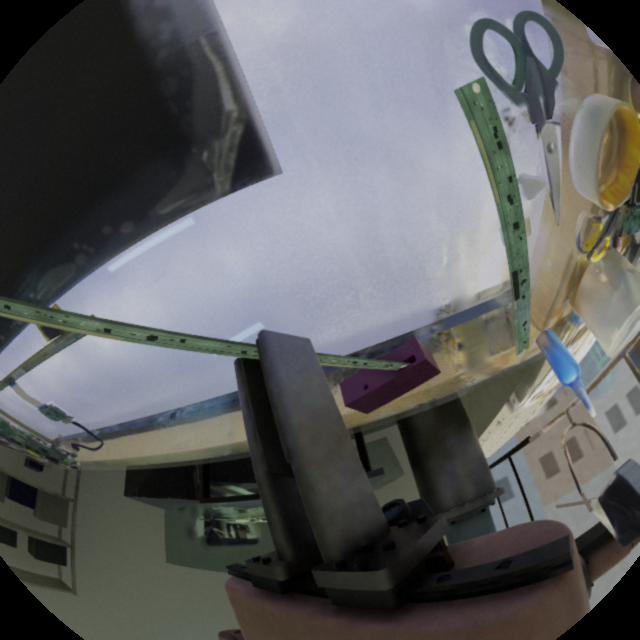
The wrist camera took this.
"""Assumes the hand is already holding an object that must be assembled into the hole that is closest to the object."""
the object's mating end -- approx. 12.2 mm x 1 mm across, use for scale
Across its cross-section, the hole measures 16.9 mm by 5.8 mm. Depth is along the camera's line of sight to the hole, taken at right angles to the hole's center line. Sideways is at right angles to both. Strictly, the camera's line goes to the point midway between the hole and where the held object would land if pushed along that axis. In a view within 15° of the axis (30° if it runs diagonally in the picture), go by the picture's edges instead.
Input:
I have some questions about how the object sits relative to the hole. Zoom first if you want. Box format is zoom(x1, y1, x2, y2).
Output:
zoom(360, 320, 460, 420)
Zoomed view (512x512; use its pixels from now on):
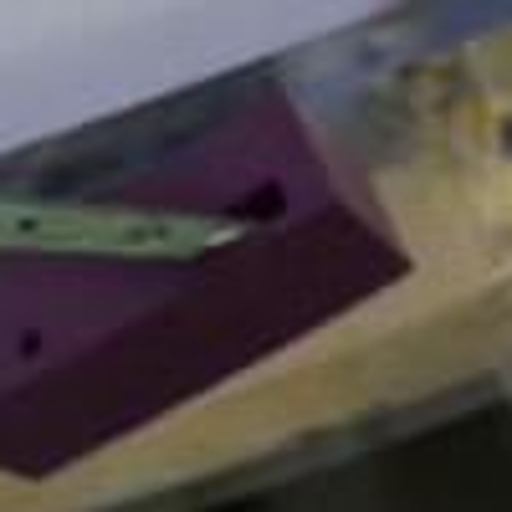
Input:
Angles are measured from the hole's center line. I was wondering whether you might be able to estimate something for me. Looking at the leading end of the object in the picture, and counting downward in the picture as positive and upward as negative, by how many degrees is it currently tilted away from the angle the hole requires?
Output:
-13.9°
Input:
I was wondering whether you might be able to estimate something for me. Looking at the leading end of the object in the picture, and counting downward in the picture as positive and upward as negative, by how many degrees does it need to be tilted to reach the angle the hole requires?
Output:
+13.9°
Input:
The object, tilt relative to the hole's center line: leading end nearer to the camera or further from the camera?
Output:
further
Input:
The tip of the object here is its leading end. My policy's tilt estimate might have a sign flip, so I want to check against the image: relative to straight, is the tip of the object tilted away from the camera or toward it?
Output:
The tip is tilted away from the camera.
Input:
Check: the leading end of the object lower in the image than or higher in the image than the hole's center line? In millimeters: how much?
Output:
3.3 mm lower
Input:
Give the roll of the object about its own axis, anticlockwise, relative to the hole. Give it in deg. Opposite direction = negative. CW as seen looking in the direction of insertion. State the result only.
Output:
-10.6
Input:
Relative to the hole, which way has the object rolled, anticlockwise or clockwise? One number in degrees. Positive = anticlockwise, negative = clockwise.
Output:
-10.6
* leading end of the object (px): (222, 239)
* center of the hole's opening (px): (236, 221)
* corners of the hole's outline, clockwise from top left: (183, 234), (276, 176), (290, 207), (196, 265)
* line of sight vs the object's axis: 28.0 degrees
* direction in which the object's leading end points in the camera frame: [0.71, 0.17, 0.68]
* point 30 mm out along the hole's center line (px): (140, 148)
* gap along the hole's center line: 2.5 mm
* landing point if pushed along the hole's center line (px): (230, 244)
